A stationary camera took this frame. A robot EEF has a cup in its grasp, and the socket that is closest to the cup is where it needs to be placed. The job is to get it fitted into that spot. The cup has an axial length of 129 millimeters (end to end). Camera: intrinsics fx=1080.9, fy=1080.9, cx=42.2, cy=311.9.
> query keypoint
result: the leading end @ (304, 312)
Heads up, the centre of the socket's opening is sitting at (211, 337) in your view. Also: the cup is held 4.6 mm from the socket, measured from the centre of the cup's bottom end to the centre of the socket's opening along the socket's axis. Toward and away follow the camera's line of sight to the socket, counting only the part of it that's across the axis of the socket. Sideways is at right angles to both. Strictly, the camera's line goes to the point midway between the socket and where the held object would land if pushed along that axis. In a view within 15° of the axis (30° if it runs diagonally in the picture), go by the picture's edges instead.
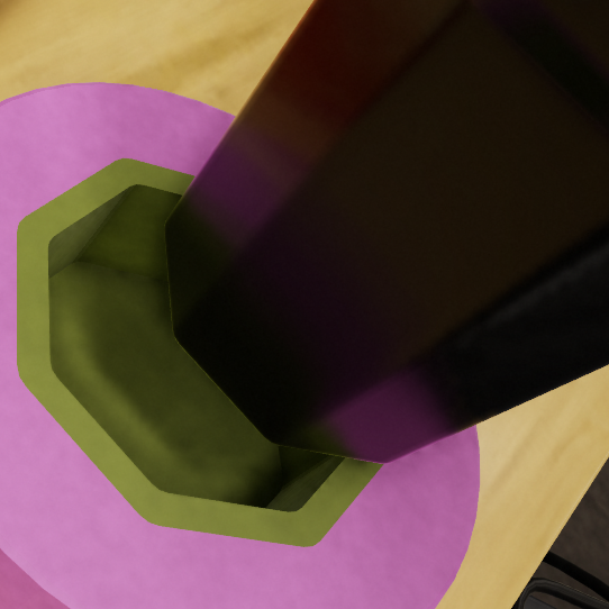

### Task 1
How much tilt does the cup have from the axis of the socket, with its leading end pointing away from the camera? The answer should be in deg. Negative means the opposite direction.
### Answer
+1

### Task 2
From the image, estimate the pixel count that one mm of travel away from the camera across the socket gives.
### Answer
4.7

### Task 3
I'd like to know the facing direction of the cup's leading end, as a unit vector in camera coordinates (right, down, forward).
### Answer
[-0.38, 0.49, 0.79]

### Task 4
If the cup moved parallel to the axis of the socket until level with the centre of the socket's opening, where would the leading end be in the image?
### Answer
(288, 326)

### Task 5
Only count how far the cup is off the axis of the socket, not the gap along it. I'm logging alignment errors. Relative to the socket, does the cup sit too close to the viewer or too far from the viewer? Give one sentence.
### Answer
It sits too far from the viewer.

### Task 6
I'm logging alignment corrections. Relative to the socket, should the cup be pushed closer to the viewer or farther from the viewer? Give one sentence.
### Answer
It should be pushed closer to the viewer.

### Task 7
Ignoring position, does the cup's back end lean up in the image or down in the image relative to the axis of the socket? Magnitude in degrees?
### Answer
0°

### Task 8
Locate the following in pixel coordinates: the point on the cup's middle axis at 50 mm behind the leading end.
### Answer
(536, 114)

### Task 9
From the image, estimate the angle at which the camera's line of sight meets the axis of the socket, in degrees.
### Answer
44°

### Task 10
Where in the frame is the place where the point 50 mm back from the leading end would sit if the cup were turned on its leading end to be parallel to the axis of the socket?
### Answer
(536, 110)
